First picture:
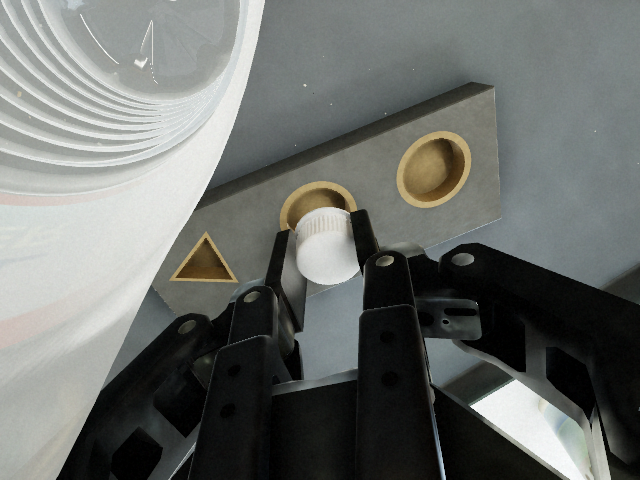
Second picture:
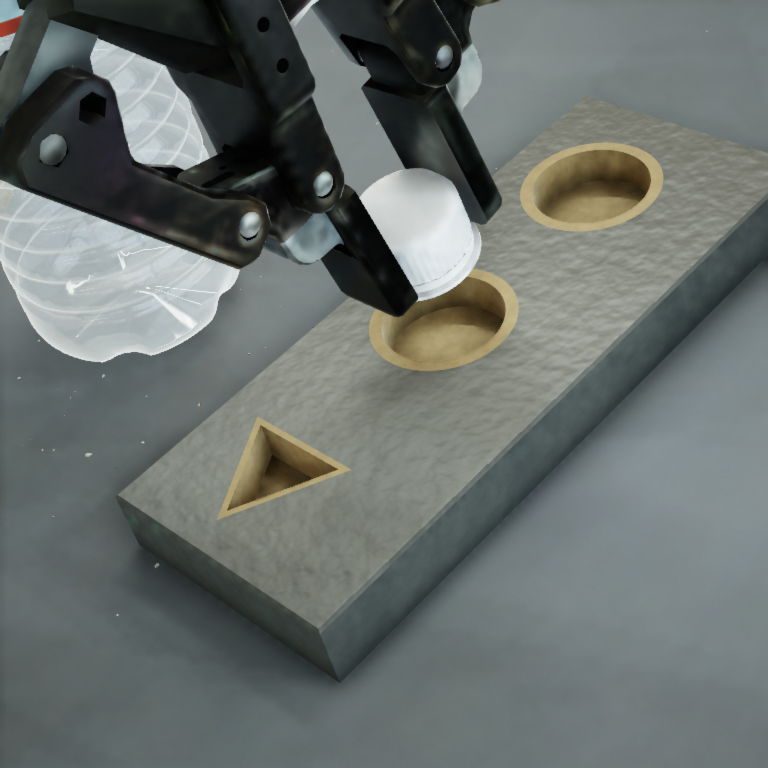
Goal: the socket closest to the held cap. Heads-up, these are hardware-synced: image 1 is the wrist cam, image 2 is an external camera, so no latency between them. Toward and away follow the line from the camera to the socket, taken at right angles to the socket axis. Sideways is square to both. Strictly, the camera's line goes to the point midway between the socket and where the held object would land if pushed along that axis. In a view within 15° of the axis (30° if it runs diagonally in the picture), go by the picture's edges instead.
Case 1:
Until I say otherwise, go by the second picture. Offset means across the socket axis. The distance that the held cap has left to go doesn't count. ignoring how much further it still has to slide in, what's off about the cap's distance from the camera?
it's too far
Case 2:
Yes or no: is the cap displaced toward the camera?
No
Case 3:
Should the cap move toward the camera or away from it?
toward
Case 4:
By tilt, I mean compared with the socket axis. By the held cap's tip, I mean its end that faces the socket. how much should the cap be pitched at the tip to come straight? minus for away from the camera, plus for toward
+8°
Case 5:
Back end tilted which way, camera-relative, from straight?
Toward the camera.
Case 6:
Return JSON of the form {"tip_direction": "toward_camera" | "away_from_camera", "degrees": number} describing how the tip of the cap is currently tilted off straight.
{"tip_direction": "away_from_camera", "degrees": 8}
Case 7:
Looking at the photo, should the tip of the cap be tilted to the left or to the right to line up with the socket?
To the left.
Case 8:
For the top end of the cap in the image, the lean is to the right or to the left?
left
